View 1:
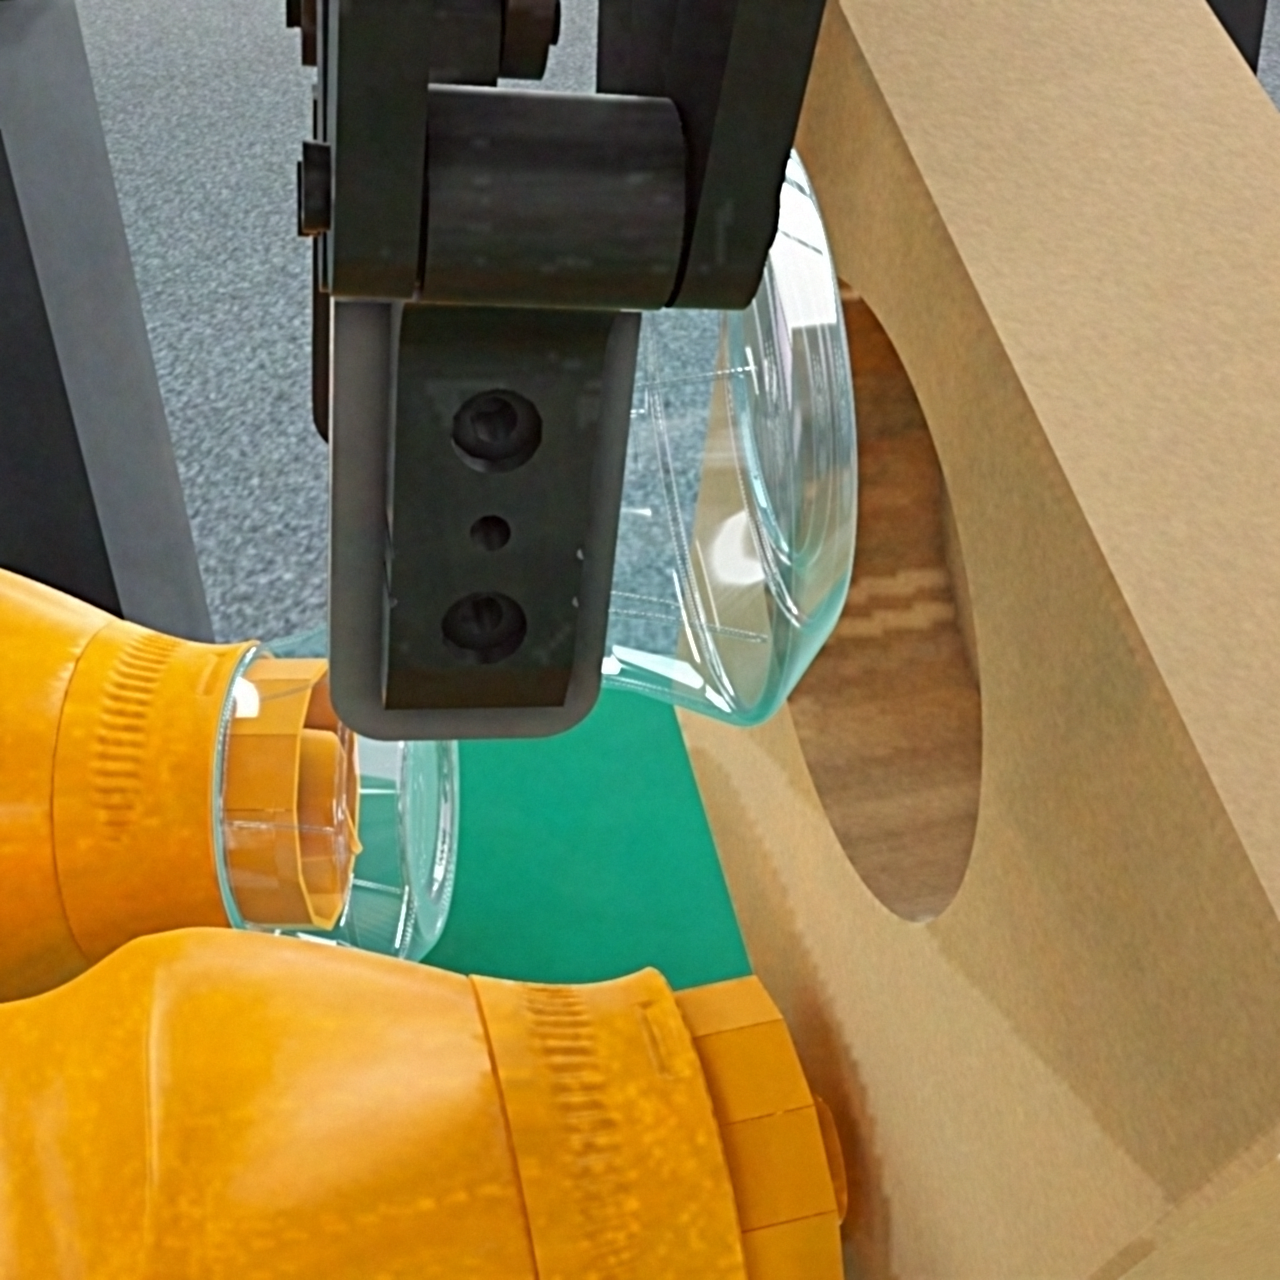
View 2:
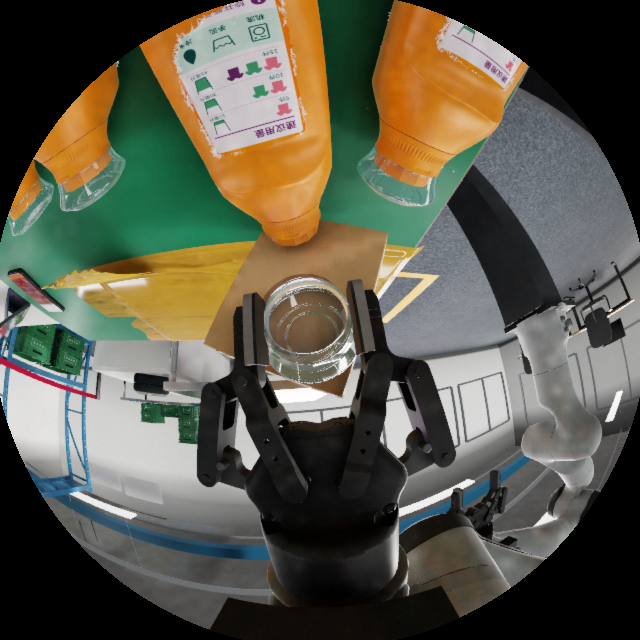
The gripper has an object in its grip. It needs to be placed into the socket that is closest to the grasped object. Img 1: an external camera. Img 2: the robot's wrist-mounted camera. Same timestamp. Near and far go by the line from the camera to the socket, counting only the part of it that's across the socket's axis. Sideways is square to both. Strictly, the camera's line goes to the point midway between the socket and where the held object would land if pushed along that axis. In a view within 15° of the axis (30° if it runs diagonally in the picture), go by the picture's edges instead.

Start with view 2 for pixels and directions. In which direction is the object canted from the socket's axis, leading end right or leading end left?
Left

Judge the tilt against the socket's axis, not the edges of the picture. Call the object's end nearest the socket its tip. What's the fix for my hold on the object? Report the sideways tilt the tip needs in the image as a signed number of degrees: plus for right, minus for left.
4°

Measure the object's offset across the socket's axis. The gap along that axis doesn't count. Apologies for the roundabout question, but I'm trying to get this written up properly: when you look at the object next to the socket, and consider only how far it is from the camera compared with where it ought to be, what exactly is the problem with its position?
It's too close to the camera
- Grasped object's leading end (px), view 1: (787, 383)
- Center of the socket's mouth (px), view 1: (848, 599)
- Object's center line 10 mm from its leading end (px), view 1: (684, 396)
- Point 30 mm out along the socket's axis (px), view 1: (553, 651)
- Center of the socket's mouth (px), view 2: (300, 311)
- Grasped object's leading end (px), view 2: (311, 336)
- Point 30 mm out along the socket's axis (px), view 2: (290, 291)
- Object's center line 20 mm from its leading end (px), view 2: (308, 325)
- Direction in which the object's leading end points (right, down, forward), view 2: [0.06, 0.39, 0.92]
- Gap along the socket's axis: 4 mm
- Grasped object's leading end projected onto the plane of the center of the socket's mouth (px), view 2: (312, 338)
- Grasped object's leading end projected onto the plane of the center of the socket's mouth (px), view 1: (827, 377)
